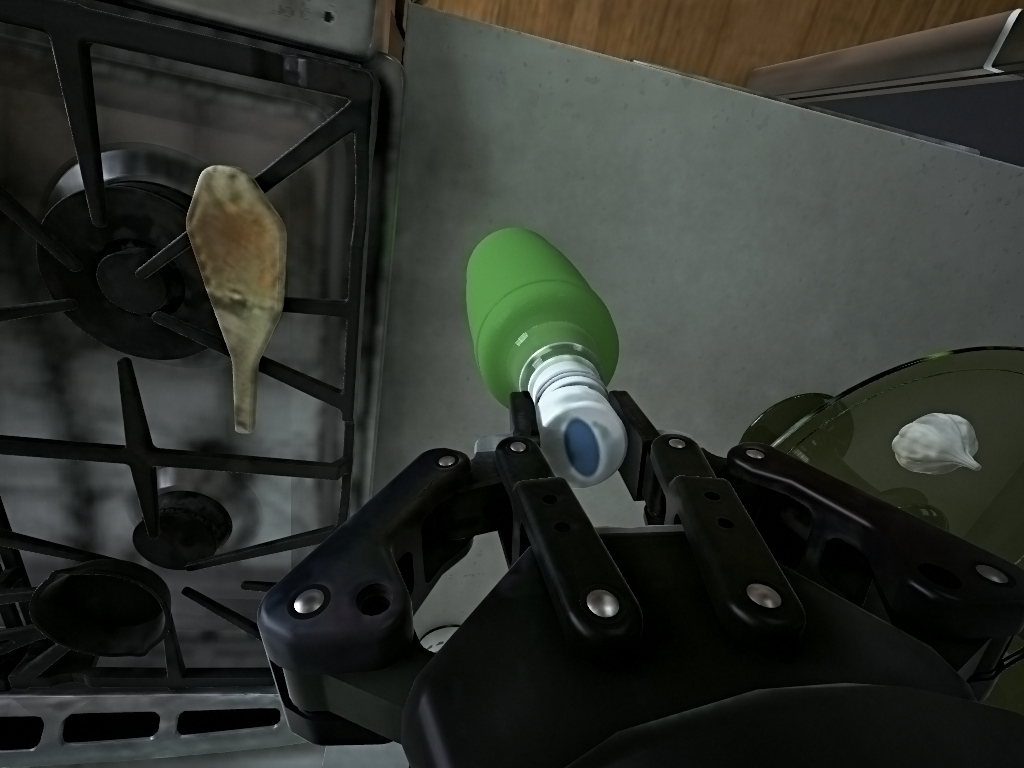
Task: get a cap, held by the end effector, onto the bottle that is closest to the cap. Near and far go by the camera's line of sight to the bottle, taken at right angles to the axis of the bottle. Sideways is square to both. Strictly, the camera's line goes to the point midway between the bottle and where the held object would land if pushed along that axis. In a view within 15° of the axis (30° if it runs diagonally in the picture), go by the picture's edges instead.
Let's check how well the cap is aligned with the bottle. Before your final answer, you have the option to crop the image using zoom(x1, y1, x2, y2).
zoom(480, 300, 650, 470)
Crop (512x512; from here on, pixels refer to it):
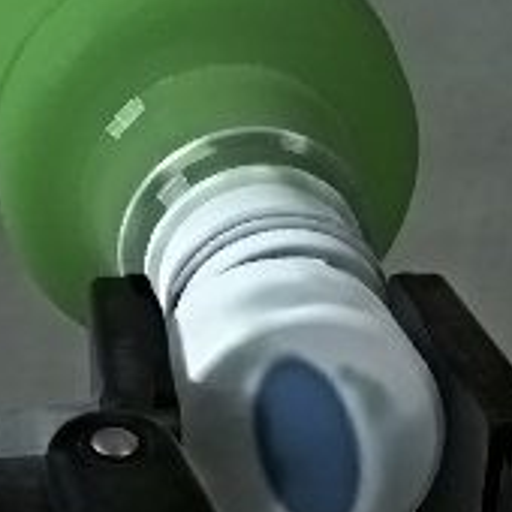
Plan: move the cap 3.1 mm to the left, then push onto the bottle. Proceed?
Not yet. That move goes the wrong way. Swing the cap's rear end 10° further from the camera, pivoting on its leading end. Shift the cap 3.1 mm to the right. Then guide it straight on.
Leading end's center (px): (277, 382)
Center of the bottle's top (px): (287, 341)
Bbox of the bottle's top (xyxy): [179, 244, 394, 432]
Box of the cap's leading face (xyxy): [146, 257, 405, 501]
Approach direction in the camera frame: [-0.12, -0.45, 0.88]
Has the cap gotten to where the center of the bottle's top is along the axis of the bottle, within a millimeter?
No
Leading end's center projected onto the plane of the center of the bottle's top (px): (263, 352)
